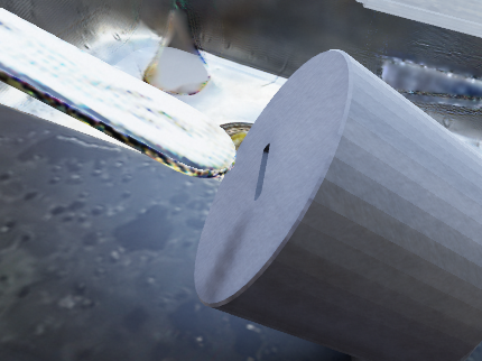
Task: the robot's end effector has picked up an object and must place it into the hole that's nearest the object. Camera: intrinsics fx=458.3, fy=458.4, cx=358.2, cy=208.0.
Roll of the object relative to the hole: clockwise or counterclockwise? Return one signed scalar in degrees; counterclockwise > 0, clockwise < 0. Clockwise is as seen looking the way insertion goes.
-1
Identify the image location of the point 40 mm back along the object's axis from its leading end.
[47, 65]
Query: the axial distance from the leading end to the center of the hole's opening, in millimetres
7.8 mm
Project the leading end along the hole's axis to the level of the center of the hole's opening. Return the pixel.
[264, 179]
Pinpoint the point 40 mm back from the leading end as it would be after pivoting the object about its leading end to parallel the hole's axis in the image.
[44, 63]
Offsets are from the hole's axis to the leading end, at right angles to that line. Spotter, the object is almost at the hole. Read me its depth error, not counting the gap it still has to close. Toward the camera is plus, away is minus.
+4.6 mm
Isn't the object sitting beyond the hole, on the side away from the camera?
No
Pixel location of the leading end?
[234, 164]
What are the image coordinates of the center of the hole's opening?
[262, 170]
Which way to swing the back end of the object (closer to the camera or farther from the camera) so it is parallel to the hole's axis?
Closer
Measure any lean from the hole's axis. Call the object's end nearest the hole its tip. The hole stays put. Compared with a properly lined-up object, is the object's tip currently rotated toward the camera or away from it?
The tip is rotated 5° toward the camera.
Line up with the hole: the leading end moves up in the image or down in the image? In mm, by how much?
Up, 1.7 mm
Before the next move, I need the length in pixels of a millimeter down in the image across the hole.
4.0
